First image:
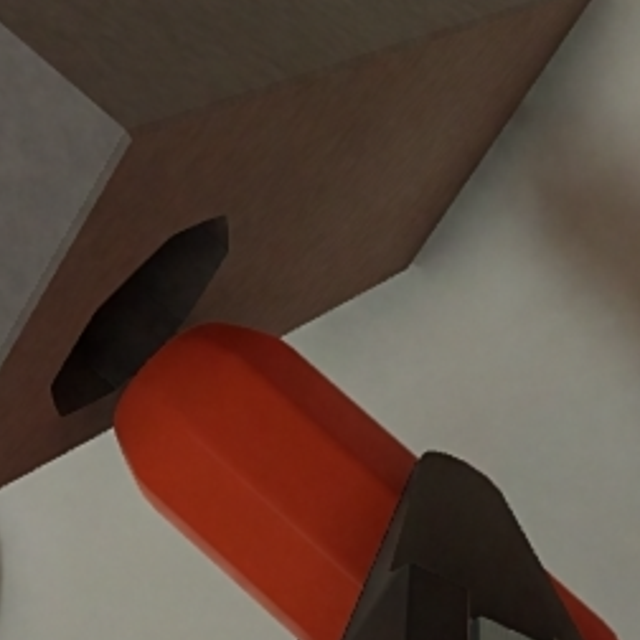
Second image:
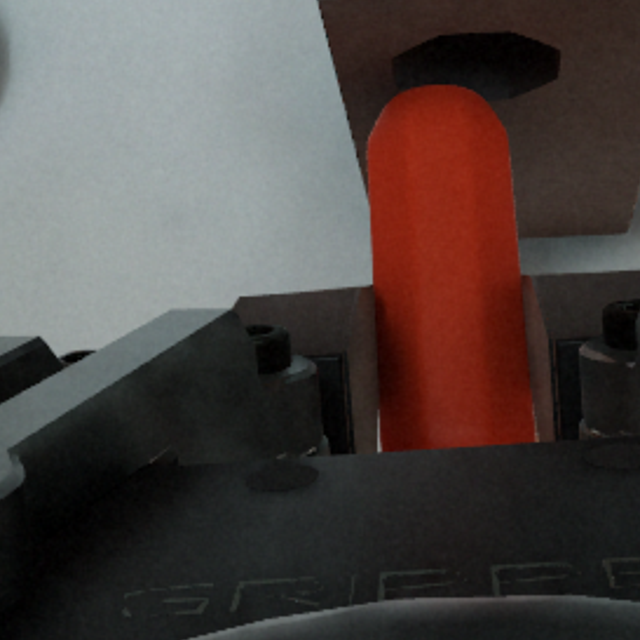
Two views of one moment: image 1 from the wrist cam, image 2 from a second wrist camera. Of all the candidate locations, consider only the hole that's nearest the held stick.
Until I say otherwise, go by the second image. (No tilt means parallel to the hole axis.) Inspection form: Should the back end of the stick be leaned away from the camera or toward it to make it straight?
The back end should be leaned 3.5° away from the camera.
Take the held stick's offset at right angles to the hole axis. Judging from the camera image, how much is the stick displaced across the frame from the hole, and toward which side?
5.4 mm toward the left
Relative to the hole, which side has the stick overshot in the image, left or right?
Left
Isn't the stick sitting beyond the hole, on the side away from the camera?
Yes
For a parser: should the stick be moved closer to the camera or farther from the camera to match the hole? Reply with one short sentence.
It should be moved closer to the camera.
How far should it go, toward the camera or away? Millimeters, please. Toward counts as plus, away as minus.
+3.5 mm
